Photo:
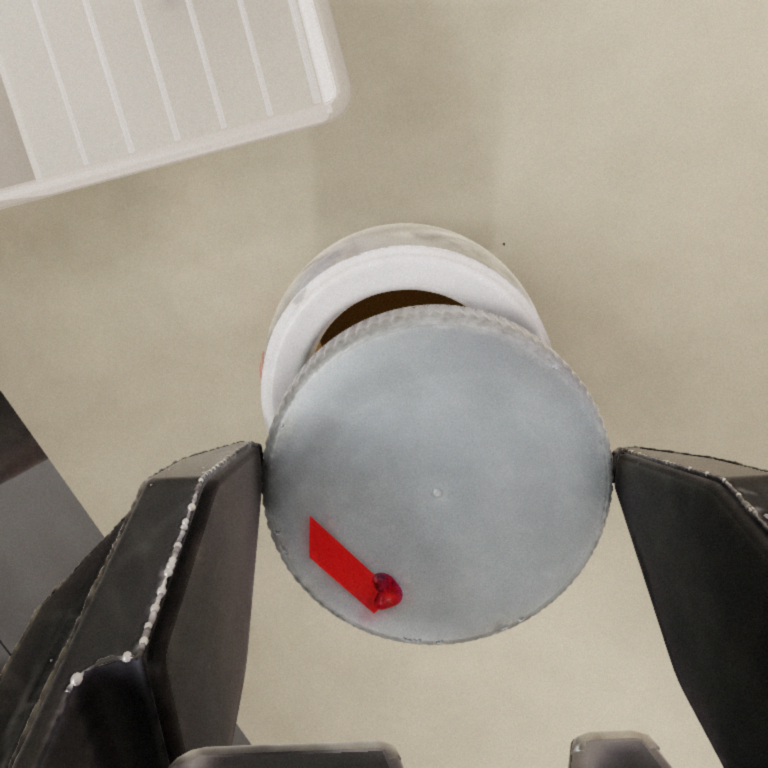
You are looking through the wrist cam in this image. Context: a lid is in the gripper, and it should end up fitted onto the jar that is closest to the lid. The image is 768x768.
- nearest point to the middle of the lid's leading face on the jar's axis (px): (409, 401)
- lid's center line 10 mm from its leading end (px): (438, 493)
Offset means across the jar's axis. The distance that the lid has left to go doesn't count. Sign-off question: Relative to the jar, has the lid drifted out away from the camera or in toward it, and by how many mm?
Out away from the camera, 11 mm
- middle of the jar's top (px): (409, 399)
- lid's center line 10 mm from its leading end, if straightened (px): (437, 492)
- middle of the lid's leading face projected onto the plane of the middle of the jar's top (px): (433, 466)
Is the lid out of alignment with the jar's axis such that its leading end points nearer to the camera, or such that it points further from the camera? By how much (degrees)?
nearer, 1 deg
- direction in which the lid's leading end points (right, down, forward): [0.01, -0.22, 0.97]
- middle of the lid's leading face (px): (433, 469)
